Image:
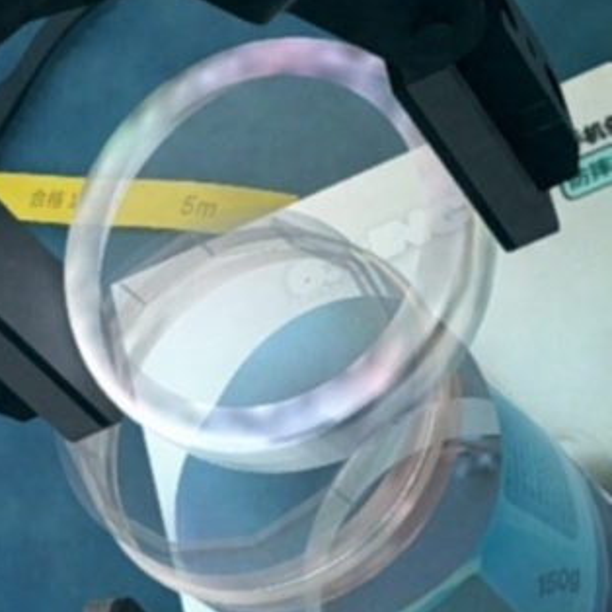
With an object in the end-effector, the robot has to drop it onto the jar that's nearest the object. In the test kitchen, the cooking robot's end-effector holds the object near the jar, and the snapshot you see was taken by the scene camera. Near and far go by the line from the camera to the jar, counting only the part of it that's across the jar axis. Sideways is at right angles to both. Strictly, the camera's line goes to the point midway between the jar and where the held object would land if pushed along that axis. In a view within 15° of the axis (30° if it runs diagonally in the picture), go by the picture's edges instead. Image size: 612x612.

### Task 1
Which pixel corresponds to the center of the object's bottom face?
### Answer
(289, 265)
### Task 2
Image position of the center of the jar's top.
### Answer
(219, 377)
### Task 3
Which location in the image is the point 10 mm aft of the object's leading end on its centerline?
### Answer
(259, 241)
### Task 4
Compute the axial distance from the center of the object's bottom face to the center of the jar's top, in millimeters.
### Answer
13
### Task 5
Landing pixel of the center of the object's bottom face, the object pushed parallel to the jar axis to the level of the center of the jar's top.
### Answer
(329, 304)
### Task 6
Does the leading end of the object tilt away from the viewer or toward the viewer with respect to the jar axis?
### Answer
away
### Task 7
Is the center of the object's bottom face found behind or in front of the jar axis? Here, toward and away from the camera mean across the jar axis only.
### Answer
in front
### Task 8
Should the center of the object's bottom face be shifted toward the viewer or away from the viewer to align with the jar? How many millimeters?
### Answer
5 mm away
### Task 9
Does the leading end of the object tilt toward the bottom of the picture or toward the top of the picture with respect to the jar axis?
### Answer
up
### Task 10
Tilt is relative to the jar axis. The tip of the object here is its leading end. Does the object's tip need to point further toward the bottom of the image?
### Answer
Yes
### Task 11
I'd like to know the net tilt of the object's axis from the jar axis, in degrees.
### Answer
6
